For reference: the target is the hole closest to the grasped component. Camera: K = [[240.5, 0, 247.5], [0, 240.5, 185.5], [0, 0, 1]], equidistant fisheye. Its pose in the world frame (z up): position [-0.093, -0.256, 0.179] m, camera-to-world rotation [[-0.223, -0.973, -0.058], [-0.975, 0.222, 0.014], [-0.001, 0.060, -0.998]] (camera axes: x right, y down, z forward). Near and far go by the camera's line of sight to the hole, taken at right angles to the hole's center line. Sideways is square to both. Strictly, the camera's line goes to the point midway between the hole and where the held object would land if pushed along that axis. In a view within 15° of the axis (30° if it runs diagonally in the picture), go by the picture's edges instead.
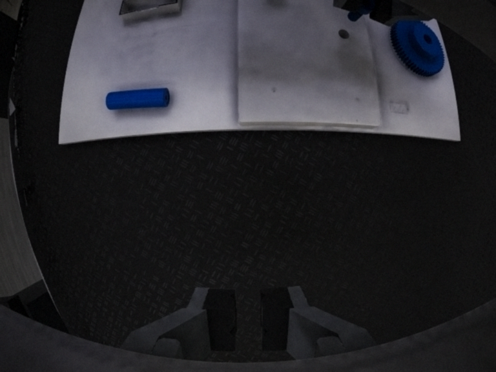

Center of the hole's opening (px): [343, 34]
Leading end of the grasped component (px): [352, 16]
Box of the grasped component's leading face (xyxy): [347, 12, 357, 21]
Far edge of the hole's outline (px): [346, 30]
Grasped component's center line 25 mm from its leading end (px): [365, 4]
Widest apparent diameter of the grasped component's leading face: 11 px
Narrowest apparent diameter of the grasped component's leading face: 8 px
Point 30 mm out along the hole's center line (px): [358, 13]
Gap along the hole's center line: 16.5 mm
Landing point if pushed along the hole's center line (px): [345, 27]
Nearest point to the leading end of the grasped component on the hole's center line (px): [351, 23]
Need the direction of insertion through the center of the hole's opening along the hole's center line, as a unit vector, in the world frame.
[0.00, 0.00, -1.00]
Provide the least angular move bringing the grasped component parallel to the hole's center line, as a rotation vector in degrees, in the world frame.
[6, 12, 0]
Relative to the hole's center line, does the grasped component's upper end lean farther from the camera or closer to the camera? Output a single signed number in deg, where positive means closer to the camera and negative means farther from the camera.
13
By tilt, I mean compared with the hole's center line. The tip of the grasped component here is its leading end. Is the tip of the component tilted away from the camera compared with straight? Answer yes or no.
yes
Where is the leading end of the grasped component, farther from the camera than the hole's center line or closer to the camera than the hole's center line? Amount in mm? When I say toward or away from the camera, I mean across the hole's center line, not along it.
Farther, 6.7 mm
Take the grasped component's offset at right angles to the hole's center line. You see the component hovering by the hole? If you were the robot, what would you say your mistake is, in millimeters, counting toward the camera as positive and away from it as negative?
-6.7 mm
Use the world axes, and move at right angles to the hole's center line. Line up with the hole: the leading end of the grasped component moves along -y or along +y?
+y
